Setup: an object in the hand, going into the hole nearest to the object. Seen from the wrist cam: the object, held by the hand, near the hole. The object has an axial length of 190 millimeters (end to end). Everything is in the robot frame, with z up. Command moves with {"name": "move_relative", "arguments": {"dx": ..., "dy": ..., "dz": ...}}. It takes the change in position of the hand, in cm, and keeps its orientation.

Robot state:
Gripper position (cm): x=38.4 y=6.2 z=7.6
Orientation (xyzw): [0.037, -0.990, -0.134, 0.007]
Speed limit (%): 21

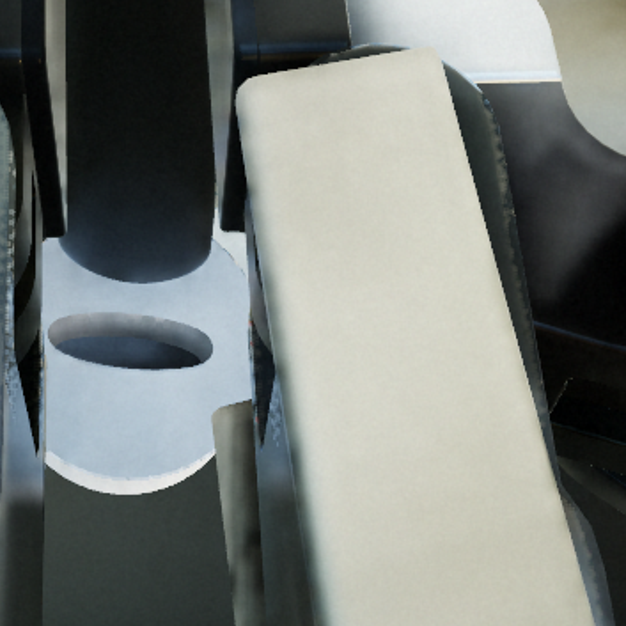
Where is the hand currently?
x=38.4 y=6.2 z=7.6

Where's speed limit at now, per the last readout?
21%

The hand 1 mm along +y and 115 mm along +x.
{"name": "move_relative", "arguments": {"dx": 11.5, "dy": 0.1, "dz": 0.0}}
